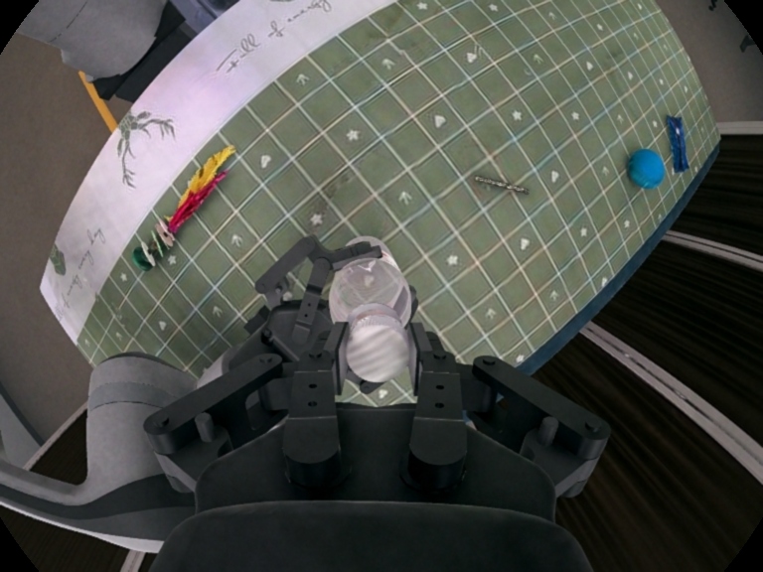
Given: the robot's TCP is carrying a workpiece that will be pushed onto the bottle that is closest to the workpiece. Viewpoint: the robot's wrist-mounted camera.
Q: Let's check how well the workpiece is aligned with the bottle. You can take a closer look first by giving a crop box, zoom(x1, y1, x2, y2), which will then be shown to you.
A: zoom(310, 260, 430, 380)
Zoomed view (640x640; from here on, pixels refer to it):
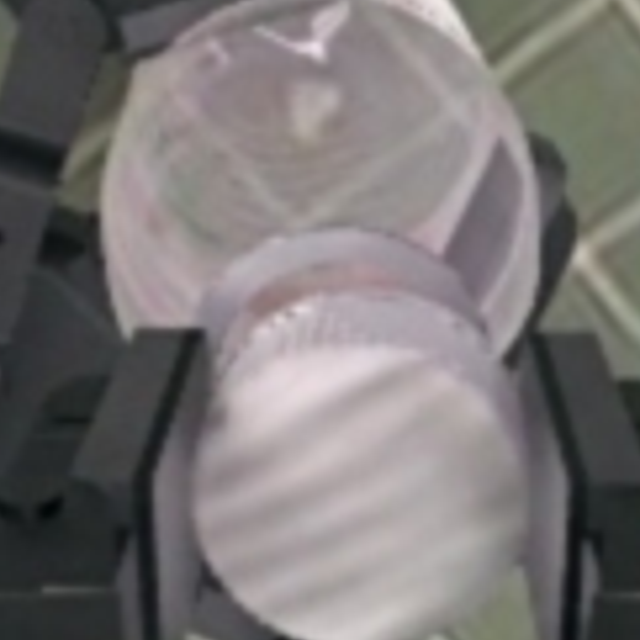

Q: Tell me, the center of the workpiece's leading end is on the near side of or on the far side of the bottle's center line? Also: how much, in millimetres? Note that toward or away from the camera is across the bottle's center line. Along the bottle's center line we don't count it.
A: Far side, 0.4 mm

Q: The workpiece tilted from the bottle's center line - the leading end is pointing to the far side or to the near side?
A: Far side

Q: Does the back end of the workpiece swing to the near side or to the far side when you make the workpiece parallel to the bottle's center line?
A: Far side

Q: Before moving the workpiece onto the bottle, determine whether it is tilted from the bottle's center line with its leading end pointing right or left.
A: Right

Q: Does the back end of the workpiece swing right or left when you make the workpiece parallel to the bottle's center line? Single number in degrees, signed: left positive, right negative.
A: -4
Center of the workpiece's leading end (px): (364,439)
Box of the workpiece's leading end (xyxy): [206, 287, 524, 582]
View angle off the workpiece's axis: 21 deg
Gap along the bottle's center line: 14.9 mm
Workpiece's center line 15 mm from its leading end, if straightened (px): (375,513)
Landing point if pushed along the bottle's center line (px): (355,377)
